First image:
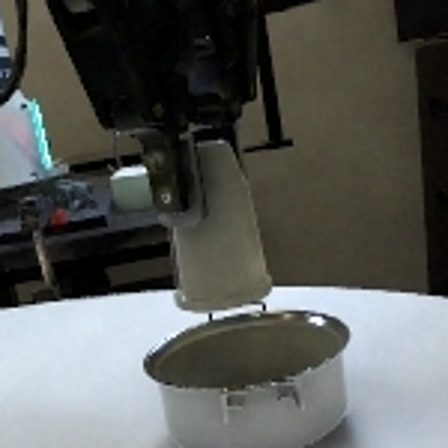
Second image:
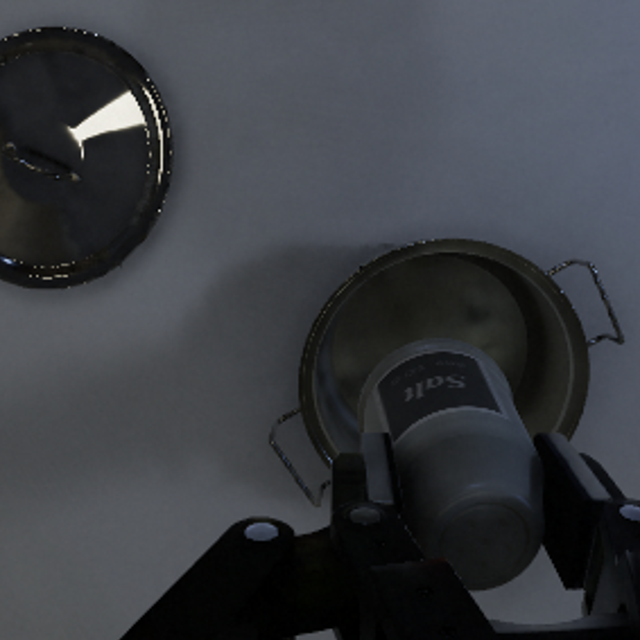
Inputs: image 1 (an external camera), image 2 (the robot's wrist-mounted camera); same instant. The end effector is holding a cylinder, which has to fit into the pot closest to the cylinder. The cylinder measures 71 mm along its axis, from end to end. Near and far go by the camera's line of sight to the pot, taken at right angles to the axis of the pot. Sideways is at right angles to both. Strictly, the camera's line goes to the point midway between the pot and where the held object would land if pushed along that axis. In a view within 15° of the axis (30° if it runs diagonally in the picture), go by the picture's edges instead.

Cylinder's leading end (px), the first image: (224, 296)
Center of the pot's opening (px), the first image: (246, 344)
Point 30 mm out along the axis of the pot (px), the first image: (236, 285)
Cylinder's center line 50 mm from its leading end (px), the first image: (206, 191)
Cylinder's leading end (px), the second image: (434, 411)
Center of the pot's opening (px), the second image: (448, 387)
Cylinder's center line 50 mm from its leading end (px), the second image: (464, 493)
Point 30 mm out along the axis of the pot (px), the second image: (465, 423)
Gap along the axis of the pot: 27.3 mm
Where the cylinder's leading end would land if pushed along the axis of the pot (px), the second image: (422, 380)
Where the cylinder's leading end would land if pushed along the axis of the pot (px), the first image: (233, 351)
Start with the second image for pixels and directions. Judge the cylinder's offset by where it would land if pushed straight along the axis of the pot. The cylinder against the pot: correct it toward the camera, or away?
away
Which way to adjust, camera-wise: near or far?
Far.
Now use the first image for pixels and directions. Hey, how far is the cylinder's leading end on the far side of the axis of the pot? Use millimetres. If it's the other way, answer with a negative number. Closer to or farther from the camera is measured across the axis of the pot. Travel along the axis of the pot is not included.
-6.5
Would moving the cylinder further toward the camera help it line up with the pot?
No
